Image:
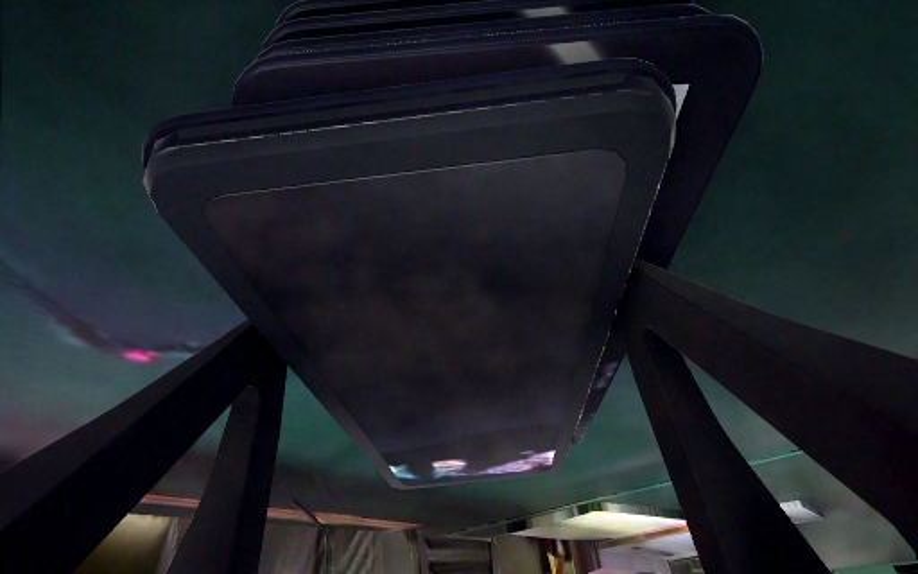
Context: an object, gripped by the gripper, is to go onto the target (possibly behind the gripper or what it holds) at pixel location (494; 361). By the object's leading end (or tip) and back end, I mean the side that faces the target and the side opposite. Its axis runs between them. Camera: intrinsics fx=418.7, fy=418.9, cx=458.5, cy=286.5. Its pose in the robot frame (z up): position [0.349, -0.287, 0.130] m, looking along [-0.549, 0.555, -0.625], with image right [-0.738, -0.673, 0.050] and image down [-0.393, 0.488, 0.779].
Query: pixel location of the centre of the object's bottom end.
(457, 377)

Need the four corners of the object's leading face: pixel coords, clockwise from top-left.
(112, 118), (691, 43), (562, 455), (390, 473)

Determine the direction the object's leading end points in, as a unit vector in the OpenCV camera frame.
[-0.07, -0.77, 0.63]

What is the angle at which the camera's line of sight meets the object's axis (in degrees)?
63

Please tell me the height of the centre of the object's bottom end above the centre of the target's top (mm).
3

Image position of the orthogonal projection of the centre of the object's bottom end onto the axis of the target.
(495, 369)

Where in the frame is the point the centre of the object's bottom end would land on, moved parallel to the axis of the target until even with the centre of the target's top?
(457, 368)

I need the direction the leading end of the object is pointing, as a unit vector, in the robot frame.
[0.01, 0.02, -1.00]

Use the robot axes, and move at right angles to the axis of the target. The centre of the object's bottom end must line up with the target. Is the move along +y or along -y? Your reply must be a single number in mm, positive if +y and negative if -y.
-10

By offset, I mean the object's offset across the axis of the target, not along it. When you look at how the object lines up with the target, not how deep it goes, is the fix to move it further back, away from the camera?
No

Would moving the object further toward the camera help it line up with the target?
Yes

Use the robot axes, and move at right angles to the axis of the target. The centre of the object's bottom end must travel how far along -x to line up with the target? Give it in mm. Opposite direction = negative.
+5

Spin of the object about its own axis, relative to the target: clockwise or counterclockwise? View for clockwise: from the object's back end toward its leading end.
Counterclockwise

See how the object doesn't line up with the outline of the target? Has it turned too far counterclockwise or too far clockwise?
counterclockwise

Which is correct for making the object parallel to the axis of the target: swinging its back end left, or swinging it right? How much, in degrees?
1° left

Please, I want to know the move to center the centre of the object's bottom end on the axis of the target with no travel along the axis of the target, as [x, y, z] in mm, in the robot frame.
[-5.4, -9.8, 0.0]

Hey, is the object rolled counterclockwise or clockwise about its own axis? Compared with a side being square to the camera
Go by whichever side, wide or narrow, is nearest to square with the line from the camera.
Counterclockwise
